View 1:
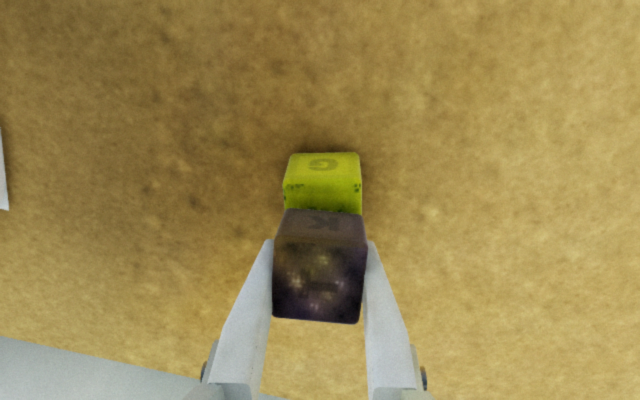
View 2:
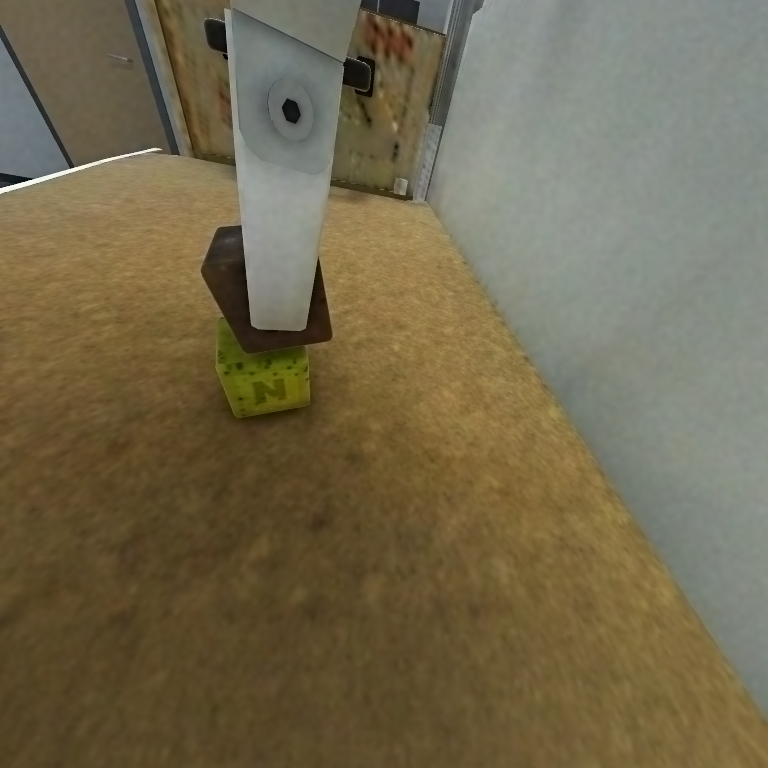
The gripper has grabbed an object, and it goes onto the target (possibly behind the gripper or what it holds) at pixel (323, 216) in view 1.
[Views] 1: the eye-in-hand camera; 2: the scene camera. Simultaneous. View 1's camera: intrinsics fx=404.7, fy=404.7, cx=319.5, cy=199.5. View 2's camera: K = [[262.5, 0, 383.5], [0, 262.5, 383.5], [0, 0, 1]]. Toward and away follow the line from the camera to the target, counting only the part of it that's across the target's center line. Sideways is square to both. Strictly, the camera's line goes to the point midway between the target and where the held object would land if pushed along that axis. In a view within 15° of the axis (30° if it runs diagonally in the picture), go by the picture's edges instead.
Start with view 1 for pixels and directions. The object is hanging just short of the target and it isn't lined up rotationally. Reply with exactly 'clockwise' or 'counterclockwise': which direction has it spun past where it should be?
clockwise
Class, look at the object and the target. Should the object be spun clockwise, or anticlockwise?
anticlockwise
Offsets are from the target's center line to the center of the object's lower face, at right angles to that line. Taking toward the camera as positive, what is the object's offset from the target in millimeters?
-13 mm
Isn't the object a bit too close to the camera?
No
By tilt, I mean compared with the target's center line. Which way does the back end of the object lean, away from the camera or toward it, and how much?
Toward the camera, 10 degrees.
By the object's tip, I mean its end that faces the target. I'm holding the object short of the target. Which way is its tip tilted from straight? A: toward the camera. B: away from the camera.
B
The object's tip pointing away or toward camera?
away
